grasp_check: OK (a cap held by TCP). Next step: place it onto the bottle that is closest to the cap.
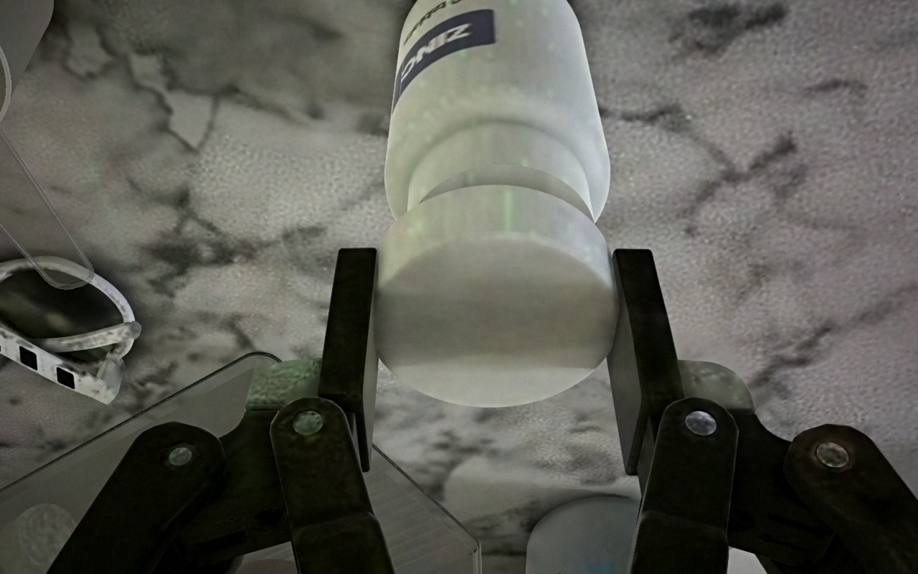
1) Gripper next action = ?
Swing the cap's back end 4° closer to the camera, pivoting on its leading end. Shift the cap 2.2 mm right and 5.9 mm farther from the camera. Then guide it straight on.

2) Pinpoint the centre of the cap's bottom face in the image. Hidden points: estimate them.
(491, 279)

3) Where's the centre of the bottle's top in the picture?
(500, 245)

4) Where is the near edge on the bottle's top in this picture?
(496, 164)

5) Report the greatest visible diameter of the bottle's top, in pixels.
191

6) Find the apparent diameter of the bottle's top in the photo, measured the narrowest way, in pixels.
152

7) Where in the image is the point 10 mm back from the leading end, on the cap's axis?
(493, 316)

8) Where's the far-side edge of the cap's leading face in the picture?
(496, 360)

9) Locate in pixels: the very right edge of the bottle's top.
(596, 240)

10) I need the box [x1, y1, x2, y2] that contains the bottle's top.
[405, 164, 596, 317]

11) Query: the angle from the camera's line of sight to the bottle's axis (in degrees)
37

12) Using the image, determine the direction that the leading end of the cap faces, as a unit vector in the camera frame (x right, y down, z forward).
[-0.01, -0.69, 0.72]

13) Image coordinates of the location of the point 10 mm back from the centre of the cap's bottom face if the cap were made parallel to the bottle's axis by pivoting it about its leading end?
(493, 313)

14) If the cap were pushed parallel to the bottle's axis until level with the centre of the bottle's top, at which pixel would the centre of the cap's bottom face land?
(489, 224)
